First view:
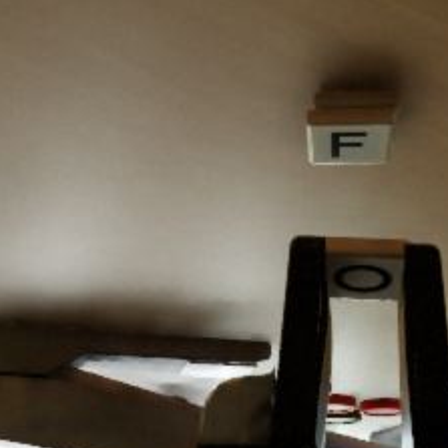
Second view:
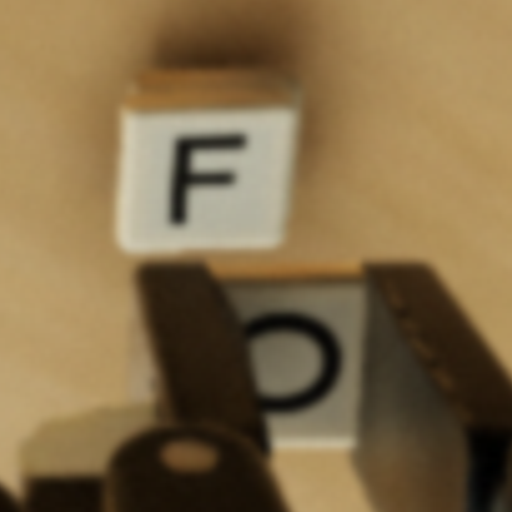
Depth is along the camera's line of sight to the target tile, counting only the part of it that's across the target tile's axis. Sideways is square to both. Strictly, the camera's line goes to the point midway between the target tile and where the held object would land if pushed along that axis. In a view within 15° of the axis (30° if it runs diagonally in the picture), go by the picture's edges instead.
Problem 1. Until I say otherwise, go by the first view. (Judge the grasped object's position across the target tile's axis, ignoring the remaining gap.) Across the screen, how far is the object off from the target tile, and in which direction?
2 mm to the right
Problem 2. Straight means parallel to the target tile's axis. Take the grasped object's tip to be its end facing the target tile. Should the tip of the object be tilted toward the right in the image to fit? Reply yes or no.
no
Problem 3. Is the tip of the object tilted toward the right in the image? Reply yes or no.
yes
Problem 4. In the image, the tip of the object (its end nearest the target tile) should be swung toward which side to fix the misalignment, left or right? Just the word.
left
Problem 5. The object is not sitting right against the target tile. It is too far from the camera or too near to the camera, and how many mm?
Too far from the camera, by 5 mm.
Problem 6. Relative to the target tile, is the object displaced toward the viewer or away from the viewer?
Away from the viewer
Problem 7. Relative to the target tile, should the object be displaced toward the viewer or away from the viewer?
Toward the viewer
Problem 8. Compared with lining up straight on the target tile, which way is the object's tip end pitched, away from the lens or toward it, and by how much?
Away from the lens, 10°
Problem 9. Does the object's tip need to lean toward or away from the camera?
It needs to lean toward the camera.
